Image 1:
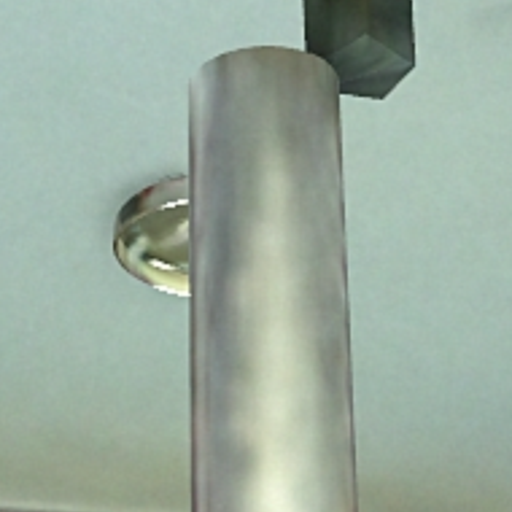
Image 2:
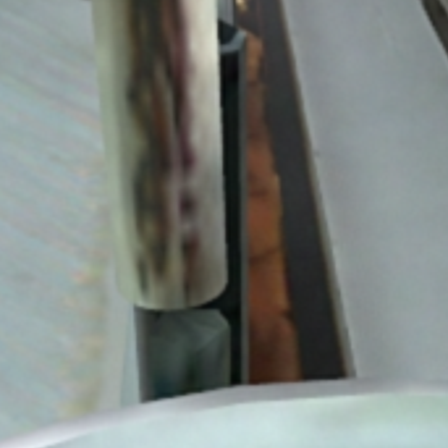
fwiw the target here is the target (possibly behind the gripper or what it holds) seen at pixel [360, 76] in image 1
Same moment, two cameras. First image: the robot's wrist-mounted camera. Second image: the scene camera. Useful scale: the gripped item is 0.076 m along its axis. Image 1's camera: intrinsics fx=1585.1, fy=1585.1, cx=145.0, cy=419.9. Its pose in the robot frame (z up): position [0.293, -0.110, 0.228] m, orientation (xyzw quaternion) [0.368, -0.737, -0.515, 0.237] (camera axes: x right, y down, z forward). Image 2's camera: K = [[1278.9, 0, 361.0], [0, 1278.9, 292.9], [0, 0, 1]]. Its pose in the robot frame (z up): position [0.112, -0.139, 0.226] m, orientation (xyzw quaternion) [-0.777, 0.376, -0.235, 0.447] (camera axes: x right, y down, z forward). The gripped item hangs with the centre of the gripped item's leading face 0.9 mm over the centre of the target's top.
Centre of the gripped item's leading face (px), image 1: [263, 88]
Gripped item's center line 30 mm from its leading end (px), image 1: [271, 433]
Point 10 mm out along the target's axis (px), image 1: [362, 184]
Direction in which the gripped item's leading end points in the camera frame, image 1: [0.00, -0.94, 0.34]
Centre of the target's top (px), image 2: [188, 322]
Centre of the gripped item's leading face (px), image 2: [172, 281]
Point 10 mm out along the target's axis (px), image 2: [184, 240]
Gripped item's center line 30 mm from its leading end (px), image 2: [155, 25]
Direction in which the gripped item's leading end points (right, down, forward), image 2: [-0.02, 0.86, 0.52]
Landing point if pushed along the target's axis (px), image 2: [172, 288]
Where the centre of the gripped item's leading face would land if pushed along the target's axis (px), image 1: [263, 78]
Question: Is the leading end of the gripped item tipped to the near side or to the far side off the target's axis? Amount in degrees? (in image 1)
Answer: Near side, 1 degree
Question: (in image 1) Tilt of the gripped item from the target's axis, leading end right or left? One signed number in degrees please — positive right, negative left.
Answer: -1
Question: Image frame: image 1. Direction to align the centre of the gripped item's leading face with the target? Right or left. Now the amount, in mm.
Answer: Right, 7.9 mm
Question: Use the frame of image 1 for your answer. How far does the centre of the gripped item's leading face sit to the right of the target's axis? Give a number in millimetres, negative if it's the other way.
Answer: -7.9
